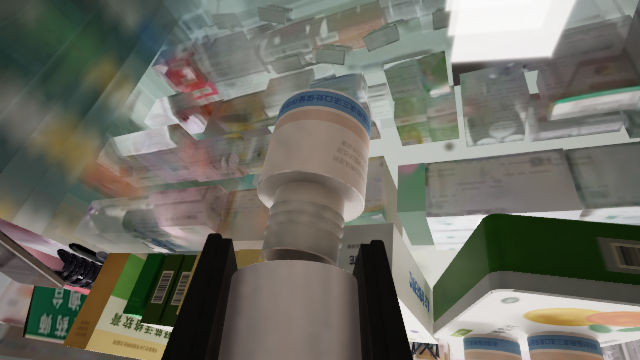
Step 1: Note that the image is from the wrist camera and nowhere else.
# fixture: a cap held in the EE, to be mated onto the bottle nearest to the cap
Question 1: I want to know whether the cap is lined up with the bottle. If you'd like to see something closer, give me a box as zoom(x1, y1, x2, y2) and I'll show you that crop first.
zoom(190, 150, 400, 360)
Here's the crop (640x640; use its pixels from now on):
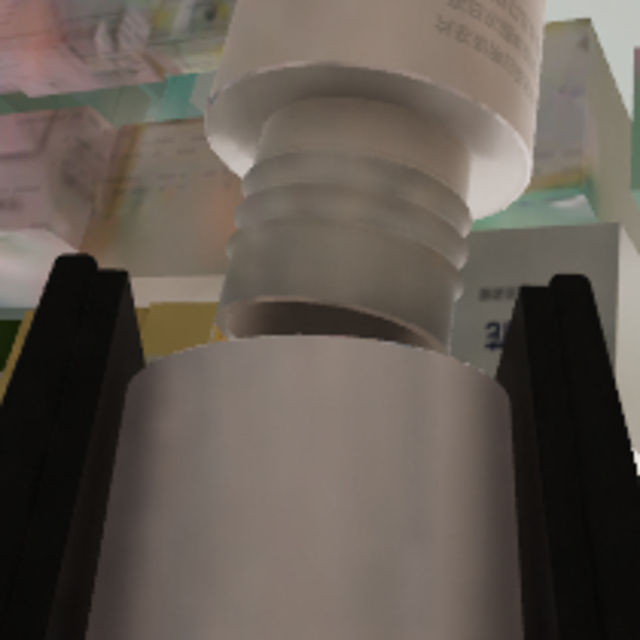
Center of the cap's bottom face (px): x=320, y=405
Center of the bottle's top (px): x=331, y=342
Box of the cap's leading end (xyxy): [126, 333, 510, 459]
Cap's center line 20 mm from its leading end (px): x=309, y=615
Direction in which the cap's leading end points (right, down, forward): [0.01, -0.82, 0.58]
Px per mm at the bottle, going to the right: 9.1
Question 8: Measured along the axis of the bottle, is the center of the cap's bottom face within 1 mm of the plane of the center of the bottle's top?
No
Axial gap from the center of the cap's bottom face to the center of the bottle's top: 7.0 mm
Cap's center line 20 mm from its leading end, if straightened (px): x=281, y=614
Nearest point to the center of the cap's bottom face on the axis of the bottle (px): x=319, y=405
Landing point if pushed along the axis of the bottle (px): x=331, y=342
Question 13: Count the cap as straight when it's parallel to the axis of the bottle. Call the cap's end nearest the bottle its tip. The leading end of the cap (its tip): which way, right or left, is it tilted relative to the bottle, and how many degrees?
Left, 7.5°
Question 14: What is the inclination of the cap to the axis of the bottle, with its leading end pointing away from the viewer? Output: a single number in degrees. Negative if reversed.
3.8
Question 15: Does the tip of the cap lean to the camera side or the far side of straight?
It leans to the far side, by 3.8°.
